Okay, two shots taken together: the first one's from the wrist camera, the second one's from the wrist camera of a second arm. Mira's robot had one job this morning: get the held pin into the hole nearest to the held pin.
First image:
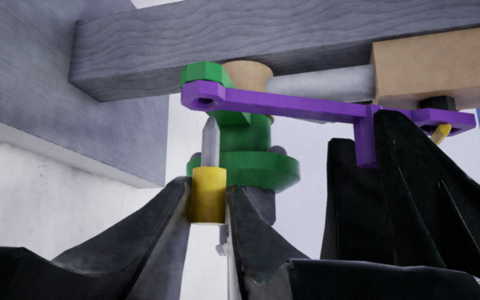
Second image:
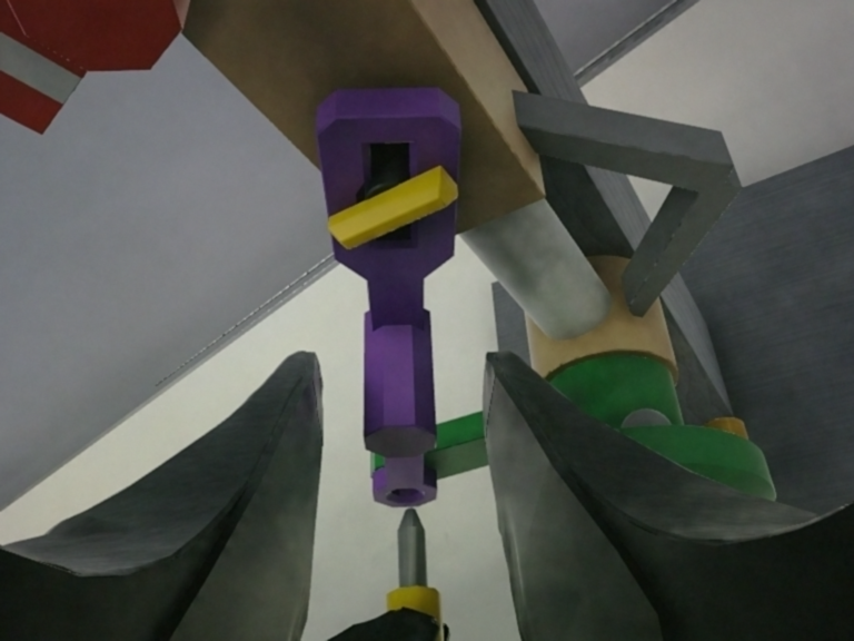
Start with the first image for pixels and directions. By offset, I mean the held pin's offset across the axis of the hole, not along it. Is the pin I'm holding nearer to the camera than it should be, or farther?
It's farther than it should be.

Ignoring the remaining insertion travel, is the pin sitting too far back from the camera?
Yes.

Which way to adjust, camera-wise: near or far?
Near.

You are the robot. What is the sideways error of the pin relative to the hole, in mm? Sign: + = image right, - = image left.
+3.3 mm

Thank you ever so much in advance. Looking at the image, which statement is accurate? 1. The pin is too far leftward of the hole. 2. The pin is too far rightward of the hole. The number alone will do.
2

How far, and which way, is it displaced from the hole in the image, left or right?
3.3 mm right
